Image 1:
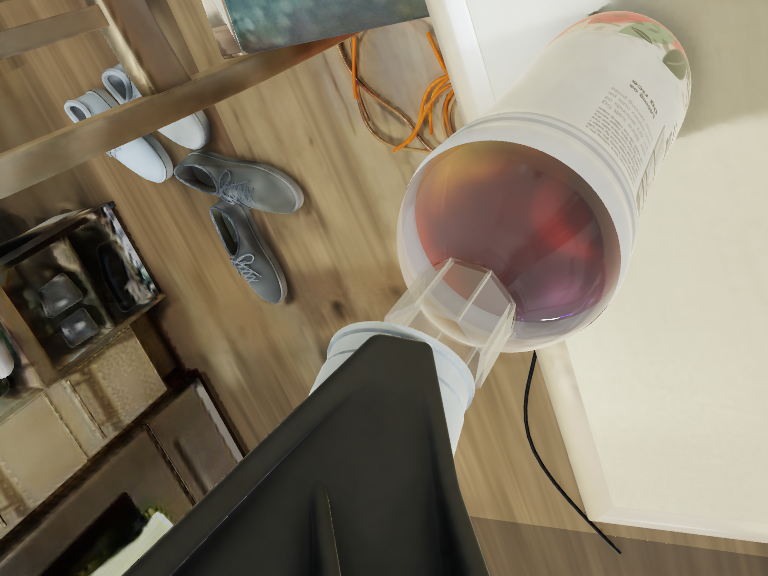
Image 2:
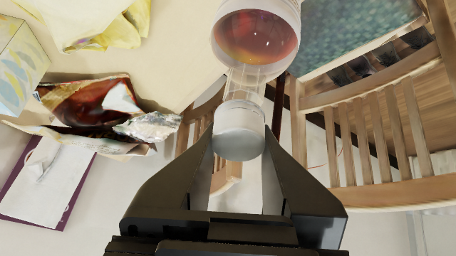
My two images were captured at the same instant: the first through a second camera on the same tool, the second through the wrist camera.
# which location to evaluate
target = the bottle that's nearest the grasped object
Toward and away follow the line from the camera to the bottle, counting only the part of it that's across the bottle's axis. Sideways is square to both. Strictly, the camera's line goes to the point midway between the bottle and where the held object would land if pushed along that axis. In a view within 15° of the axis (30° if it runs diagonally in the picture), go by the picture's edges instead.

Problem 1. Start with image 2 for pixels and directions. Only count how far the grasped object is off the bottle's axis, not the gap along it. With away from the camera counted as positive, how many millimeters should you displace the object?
-3 mm
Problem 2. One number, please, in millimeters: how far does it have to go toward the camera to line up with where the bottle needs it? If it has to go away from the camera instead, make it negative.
+3 mm
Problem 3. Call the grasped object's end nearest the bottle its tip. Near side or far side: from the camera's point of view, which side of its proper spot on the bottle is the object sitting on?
Far side
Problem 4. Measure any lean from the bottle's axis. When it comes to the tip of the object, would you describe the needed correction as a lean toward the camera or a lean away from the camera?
Toward
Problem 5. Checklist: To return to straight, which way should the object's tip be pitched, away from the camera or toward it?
The tip should be pitched 15° toward the camera.
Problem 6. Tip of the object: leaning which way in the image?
Left
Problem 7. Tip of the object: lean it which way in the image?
Right
